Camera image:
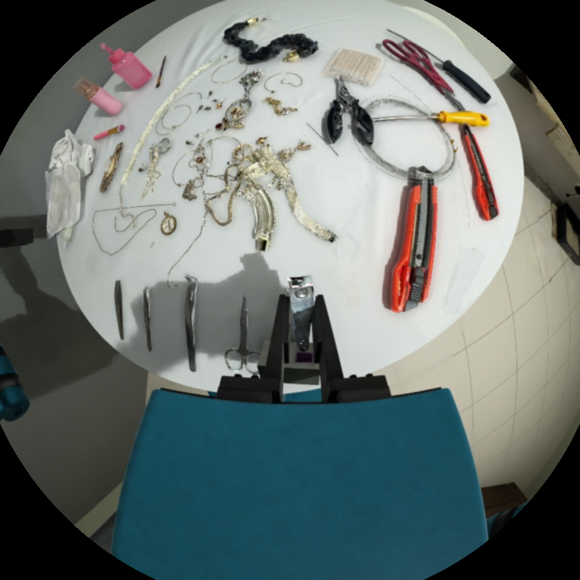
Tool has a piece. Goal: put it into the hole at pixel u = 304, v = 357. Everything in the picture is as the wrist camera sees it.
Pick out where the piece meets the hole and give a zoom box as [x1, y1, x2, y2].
[240, 280, 340, 380]
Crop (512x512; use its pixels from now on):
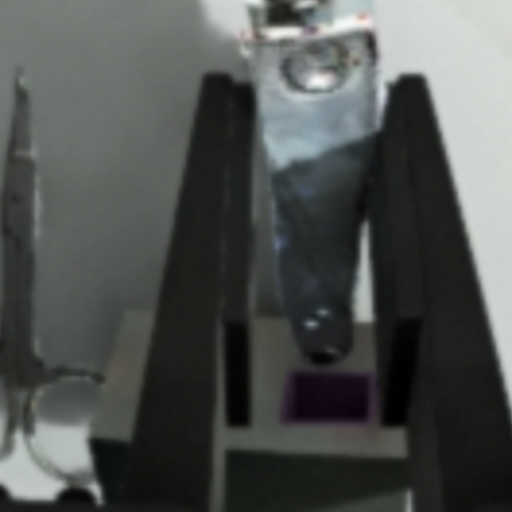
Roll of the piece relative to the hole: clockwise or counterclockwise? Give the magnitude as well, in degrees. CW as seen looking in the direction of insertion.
Counterclockwise, 5°
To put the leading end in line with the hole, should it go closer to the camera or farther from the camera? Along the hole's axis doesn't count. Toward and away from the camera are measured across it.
Closer
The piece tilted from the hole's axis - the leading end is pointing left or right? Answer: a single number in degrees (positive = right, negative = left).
-1
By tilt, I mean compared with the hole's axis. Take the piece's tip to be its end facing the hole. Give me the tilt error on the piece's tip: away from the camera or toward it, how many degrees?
Away from the camera, 9°
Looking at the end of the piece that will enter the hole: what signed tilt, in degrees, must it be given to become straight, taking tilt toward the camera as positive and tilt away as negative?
9°
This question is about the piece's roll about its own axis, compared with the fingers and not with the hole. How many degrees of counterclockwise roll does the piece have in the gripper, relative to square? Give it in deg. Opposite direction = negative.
0
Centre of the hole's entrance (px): (329, 398)
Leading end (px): (322, 352)
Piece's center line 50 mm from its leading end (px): (319, 145)
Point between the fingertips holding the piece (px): (312, 141)
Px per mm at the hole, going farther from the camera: 4.6
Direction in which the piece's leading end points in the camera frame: [0.05, 0.76, 0.65]
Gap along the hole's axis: 1.0 mm
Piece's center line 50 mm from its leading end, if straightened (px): (315, 108)
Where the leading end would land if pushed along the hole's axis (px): (322, 356)
